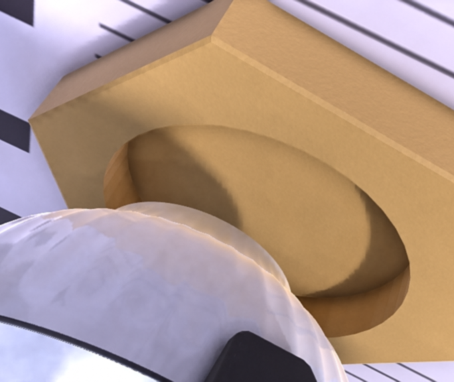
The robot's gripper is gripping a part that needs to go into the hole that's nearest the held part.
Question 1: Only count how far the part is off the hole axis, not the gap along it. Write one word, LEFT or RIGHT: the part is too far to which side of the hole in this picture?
LEFT
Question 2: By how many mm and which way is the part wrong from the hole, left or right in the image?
10.0 mm left
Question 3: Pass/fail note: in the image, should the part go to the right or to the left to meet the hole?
To the right
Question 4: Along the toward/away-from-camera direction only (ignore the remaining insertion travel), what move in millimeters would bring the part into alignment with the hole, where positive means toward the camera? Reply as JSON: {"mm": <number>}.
{"mm": 7.2}
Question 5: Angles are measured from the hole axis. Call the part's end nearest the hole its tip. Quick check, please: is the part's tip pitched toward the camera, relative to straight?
No
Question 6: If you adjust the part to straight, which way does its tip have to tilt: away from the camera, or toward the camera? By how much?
Toward the camera, 3.1 degrees
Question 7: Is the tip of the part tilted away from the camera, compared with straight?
Yes
